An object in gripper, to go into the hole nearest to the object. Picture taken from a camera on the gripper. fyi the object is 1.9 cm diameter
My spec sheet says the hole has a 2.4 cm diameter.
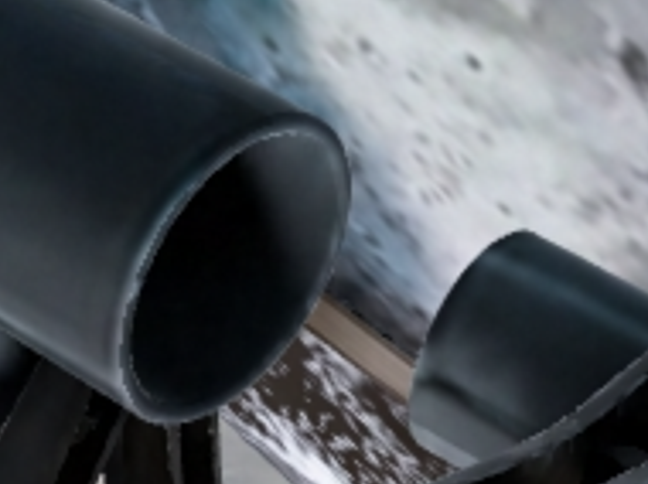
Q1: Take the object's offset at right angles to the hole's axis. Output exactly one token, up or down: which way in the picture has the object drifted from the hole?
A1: up
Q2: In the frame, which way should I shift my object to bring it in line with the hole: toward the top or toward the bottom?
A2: bottom
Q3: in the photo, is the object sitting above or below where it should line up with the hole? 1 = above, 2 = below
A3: 1
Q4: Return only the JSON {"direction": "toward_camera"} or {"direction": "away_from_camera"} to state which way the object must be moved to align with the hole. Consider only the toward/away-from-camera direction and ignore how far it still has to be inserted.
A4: {"direction": "toward_camera"}
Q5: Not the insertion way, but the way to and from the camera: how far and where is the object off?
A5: 4.7 mm too far from the camera
